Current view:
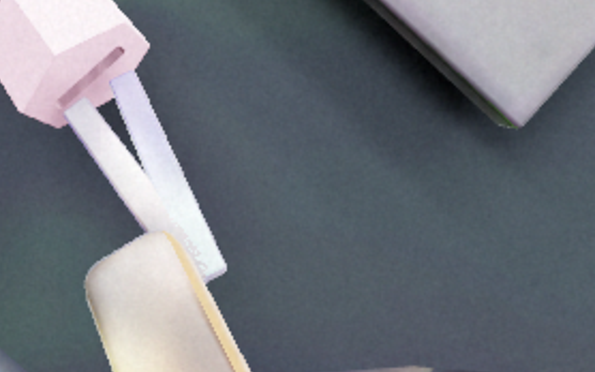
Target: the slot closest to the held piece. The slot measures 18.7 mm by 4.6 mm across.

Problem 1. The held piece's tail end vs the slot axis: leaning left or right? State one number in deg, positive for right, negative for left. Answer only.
-8
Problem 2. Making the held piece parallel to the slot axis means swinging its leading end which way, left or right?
Left
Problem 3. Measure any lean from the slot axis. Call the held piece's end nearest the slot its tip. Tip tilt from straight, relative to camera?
9° away from the camera.
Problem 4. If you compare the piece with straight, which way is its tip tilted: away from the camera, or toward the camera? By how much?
Away from the camera, 9 degrees
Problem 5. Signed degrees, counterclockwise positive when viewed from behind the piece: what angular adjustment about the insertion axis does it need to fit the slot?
+11
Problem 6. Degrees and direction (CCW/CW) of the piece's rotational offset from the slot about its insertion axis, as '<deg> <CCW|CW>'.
11 CW
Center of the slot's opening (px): [89, 77]
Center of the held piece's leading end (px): [98, 89]
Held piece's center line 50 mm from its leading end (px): [221, 340]
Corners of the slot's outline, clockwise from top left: [51, 104], [118, 44], [126, 51], [61, 109]
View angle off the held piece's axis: 55°
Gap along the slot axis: 3.3 mm
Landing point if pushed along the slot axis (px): [90, 78]
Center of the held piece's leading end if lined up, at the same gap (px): [98, 88]
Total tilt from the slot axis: 13°
